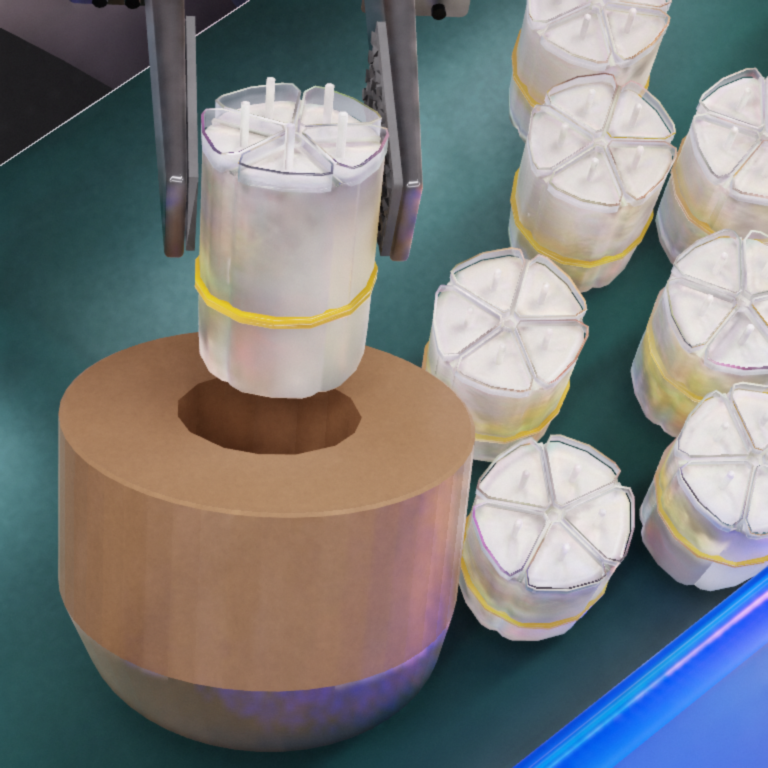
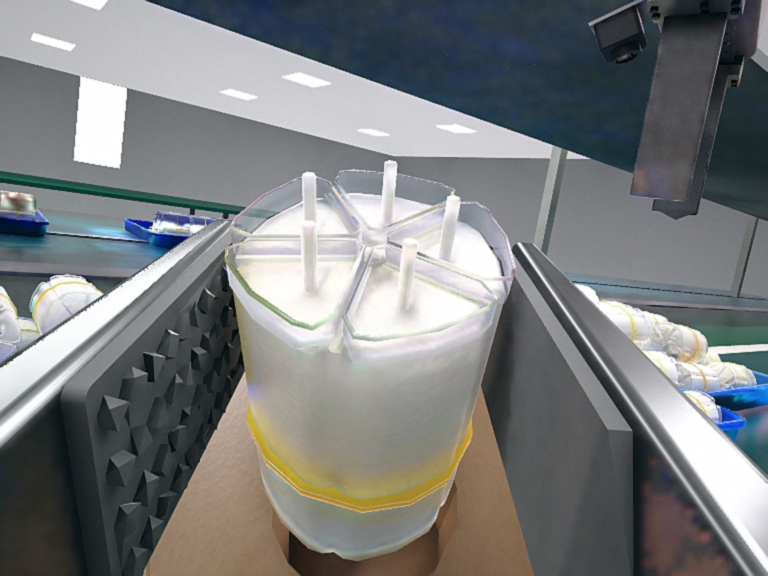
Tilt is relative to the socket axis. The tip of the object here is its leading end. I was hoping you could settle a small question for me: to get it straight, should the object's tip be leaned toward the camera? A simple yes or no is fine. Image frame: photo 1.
Yes
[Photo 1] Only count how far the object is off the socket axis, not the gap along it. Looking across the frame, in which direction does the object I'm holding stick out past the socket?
To the right.
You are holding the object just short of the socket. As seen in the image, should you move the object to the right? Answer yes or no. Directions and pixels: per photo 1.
No
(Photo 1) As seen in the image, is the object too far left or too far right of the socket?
Too far right
